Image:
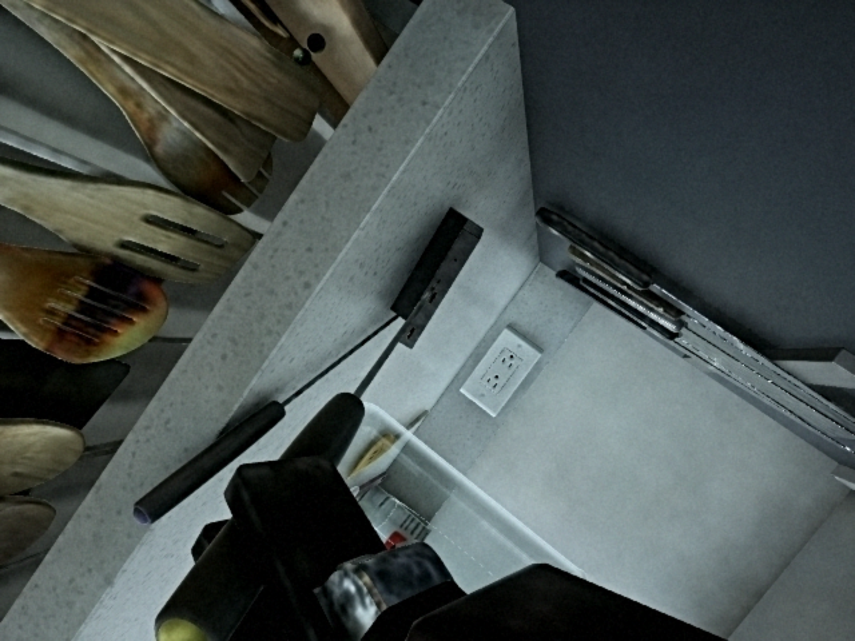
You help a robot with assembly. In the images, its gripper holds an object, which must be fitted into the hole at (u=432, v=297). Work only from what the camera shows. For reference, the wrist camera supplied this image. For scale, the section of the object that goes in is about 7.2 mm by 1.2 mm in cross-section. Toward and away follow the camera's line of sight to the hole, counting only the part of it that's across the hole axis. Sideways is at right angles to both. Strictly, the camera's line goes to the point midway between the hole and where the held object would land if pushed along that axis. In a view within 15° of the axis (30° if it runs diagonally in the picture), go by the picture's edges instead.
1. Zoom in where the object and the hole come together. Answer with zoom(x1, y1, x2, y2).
zoom(390, 220, 530, 360)
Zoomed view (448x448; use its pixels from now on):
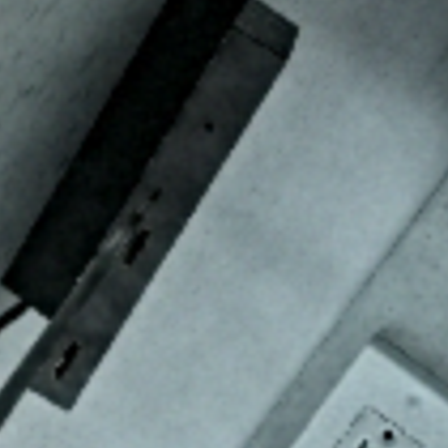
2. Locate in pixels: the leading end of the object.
[146, 202]
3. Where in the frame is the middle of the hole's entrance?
[136, 247]
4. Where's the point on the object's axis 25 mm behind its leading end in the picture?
[119, 240]
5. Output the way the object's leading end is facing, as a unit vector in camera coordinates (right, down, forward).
[0.18, -0.30, 0.94]
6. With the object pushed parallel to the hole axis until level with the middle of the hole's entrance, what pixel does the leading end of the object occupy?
[151, 193]
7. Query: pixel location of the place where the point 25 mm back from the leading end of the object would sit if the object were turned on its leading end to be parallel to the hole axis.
[123, 242]
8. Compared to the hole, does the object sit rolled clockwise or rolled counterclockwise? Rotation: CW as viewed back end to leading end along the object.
clockwise
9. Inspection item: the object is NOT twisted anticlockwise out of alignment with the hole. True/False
True
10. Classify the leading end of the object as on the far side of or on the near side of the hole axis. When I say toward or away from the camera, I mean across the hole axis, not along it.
near side
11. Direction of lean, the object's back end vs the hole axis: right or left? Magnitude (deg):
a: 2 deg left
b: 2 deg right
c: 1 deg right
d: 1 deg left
a
